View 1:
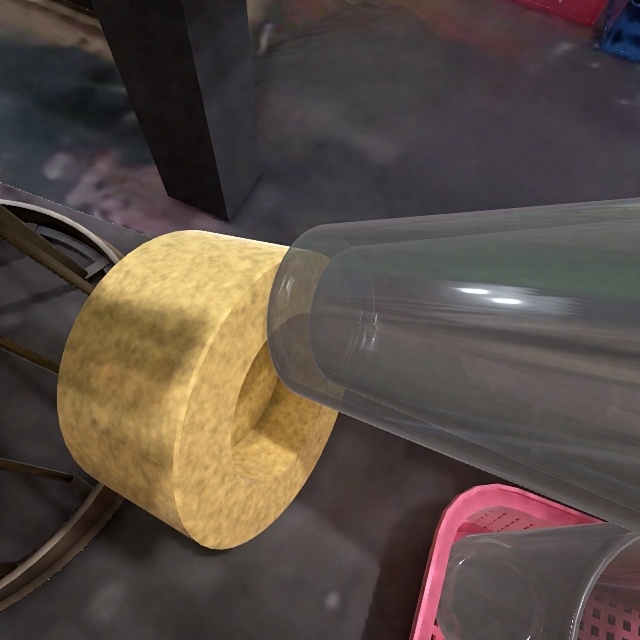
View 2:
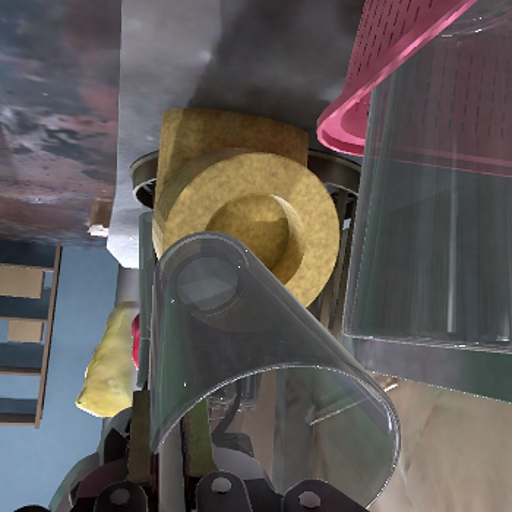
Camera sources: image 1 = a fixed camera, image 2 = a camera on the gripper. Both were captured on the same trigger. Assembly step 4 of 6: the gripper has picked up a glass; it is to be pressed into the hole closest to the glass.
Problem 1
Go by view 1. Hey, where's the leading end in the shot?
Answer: [319, 311]

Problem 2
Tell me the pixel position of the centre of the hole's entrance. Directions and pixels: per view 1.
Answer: [289, 398]

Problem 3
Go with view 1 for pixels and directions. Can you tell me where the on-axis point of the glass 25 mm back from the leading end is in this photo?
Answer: [392, 322]

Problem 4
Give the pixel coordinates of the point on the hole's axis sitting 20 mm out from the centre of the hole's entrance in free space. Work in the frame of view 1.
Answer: [342, 417]

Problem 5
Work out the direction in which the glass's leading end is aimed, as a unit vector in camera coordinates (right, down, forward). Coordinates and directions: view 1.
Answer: [-0.83, -0.14, 0.54]

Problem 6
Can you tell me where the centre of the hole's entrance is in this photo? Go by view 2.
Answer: [254, 247]

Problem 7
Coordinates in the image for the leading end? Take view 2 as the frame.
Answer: [205, 278]

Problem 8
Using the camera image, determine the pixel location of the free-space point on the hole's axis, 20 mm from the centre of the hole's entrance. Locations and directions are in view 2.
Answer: [267, 258]

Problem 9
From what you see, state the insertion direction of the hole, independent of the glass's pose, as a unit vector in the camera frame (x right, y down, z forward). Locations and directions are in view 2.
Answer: [-0.19, -0.26, 0.95]

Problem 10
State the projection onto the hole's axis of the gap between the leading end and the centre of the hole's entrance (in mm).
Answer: 5.6 mm

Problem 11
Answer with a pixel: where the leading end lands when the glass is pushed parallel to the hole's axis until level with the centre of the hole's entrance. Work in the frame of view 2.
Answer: [202, 274]

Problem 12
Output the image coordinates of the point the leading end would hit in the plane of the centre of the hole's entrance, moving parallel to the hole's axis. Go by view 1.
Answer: [304, 307]

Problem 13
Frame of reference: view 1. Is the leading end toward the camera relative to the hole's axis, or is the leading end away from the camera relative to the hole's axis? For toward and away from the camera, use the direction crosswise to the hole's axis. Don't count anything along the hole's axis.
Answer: Toward

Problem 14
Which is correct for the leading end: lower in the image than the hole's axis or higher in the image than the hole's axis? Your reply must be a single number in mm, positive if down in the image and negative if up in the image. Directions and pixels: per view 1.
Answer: -29.7

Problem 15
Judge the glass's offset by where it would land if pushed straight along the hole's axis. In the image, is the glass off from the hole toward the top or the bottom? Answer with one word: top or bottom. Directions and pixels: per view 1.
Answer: top

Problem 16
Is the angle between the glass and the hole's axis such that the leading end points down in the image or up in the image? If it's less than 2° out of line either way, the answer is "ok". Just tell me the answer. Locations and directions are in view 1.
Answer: Down

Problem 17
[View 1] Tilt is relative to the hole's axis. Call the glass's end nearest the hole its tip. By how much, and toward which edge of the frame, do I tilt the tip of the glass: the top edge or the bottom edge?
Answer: 4° toward the top edge

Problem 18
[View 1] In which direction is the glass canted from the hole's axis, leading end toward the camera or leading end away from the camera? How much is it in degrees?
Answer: Away, 7°

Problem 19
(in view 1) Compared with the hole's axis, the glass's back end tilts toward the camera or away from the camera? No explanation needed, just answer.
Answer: Toward
